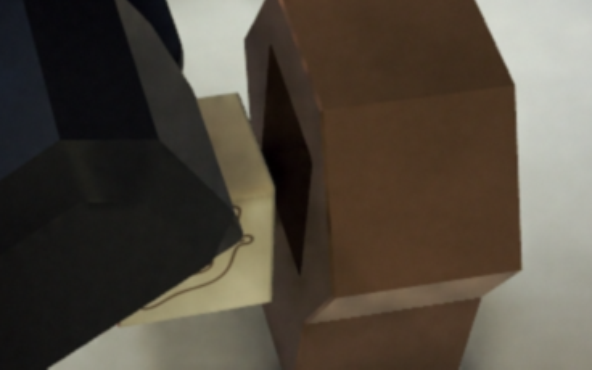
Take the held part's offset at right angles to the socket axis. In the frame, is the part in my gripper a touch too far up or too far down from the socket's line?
down
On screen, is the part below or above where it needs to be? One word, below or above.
below
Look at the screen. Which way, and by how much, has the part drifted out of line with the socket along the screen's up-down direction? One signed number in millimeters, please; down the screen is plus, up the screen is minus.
+6.1 mm
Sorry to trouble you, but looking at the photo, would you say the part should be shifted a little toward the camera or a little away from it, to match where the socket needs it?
toward
